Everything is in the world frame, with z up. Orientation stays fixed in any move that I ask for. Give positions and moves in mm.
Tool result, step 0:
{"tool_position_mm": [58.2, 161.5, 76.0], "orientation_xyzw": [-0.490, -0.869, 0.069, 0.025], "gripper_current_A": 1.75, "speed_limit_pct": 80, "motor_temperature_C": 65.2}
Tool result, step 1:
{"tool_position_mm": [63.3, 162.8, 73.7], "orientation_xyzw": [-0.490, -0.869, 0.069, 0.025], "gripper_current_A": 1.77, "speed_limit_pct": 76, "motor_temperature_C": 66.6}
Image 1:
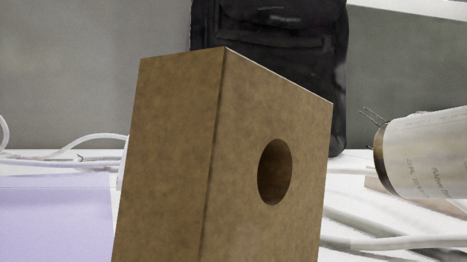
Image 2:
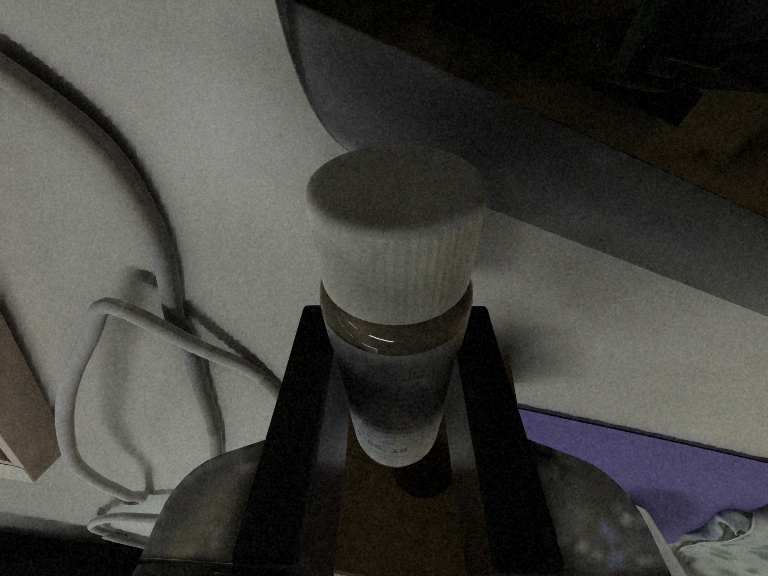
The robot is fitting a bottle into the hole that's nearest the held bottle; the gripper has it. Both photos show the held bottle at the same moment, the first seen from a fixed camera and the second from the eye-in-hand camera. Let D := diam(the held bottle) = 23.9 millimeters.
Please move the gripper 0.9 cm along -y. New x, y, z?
[63.3, 153.8, 73.7]
